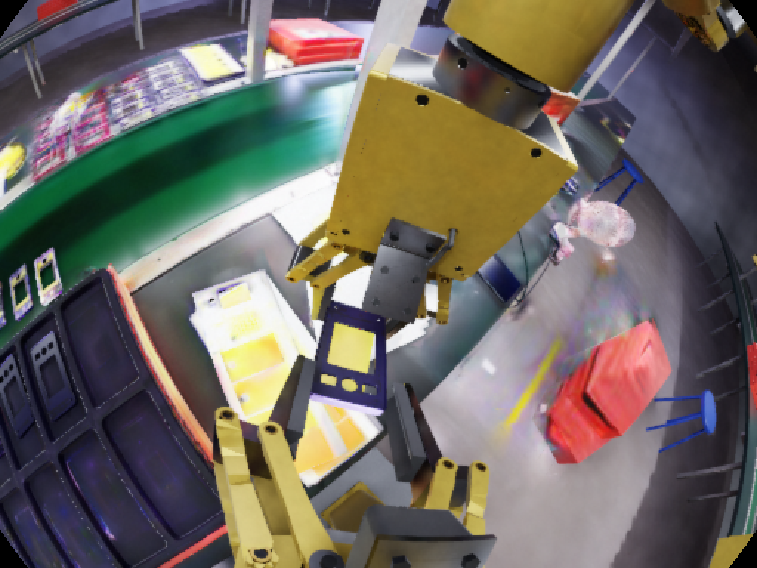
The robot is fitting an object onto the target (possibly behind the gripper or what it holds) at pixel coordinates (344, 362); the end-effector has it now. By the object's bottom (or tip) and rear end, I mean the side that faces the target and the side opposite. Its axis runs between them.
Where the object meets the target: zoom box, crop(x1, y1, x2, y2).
crop(260, 270, 480, 490)
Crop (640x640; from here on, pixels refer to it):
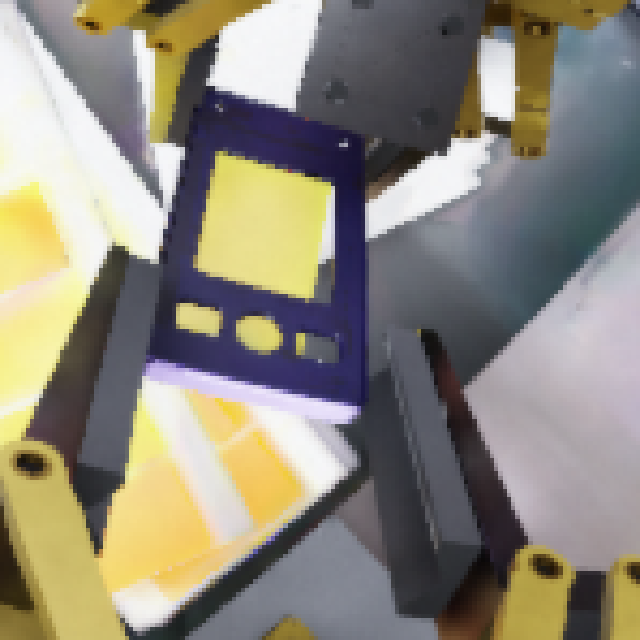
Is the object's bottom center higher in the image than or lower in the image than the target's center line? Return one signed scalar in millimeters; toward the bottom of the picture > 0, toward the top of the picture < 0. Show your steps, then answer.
Bottom at (264, 242), target at (243, 268)
Gap along the axis ≈ 42.3 mm
Pushed straight on, it lands at (238, 276)
Its miss has a component of 8.1 px toward the bottom of the picture
Scale that way ≈ 3.2 px/mm
Offset = 8.1 / 3.2 = 2.5 mm
=> 2.5
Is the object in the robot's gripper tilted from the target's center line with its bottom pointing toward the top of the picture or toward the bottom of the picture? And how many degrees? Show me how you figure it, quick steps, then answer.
Bottom at (264, 242)
10 mm back along its center line: (275, 215)
If it were straight, that would be at (272, 232)
The difference has a component of 18.3 px toward the top of the picture
At about 3.83 px/mm, that's 18.3 / 3.83 = 4.8 mm
Its rear end leans asin(4.8 / 10) = 29° that way, so its bottom points toward the bottom of the picture
=> 29 degrees down
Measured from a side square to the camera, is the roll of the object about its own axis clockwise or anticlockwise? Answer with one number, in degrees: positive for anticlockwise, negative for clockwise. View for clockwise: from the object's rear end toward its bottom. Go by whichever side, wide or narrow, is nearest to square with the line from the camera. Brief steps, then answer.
Across its bottom, its midline runs from (166, 214) to (359, 267)
Square to the camera, that would run from (172, 201) to (358, 280)
So it's rolled about 11° anticlockwise
=> 11
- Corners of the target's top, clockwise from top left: (200, 130), (336, 167), (292, 412), (140, 378)
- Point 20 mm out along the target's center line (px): (255, 253)
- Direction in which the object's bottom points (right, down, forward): [-0.34, 0.80, 0.50]
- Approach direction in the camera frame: [-0.27, 0.45, 0.85]
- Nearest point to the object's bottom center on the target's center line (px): (270, 233)
